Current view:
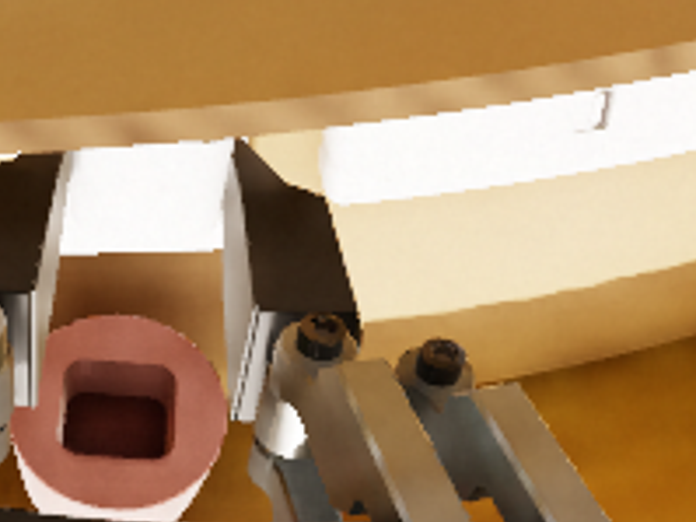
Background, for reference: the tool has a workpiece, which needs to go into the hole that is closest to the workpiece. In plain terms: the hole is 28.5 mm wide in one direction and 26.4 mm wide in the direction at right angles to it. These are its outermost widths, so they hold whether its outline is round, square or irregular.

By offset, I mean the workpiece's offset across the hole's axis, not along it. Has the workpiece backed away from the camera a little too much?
Yes
